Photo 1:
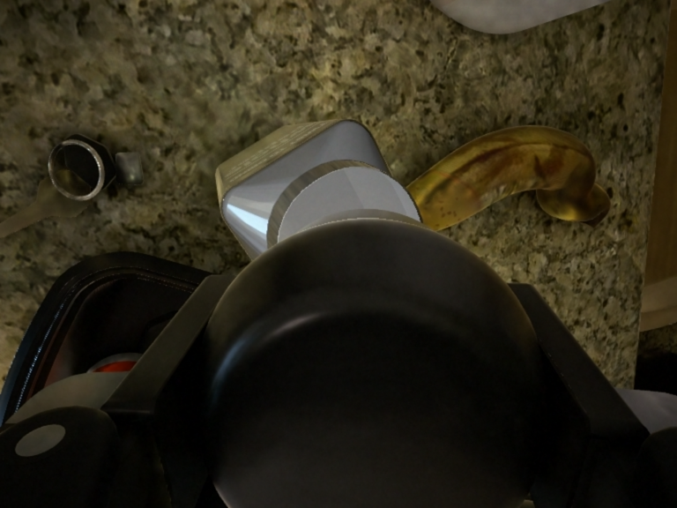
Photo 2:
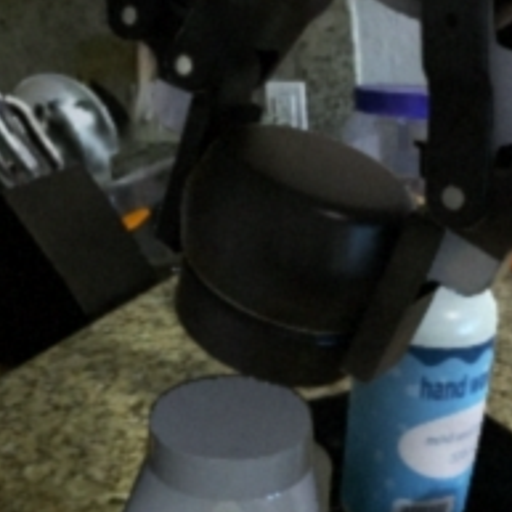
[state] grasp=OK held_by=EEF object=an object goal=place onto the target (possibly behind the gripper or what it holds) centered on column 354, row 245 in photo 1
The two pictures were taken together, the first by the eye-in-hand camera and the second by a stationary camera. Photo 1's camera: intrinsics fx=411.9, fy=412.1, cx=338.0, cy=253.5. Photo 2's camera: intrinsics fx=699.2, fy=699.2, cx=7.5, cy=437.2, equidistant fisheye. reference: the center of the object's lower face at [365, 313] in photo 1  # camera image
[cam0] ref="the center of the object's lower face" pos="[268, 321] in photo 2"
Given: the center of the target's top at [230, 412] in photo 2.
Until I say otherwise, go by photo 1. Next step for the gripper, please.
Swing the object's tail end 20° right, pivoting on its leading end. Move the object 5.1 mm right and 9.4 mm up in the image. Then push it straight on.
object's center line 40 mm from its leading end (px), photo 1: [365, 441]
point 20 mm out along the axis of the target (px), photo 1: [383, 267]
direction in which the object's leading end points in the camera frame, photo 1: [0.06, -0.28, 0.96]
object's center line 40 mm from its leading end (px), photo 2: [317, 172]
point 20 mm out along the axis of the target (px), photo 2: [228, 339]
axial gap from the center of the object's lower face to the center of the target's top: 22.5 mm
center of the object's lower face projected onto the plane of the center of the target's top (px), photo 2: [268, 403]
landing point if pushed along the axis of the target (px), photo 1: [336, 280]

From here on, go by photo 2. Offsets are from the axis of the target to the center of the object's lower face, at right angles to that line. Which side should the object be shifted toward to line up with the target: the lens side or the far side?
the lens side

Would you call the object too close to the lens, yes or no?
No
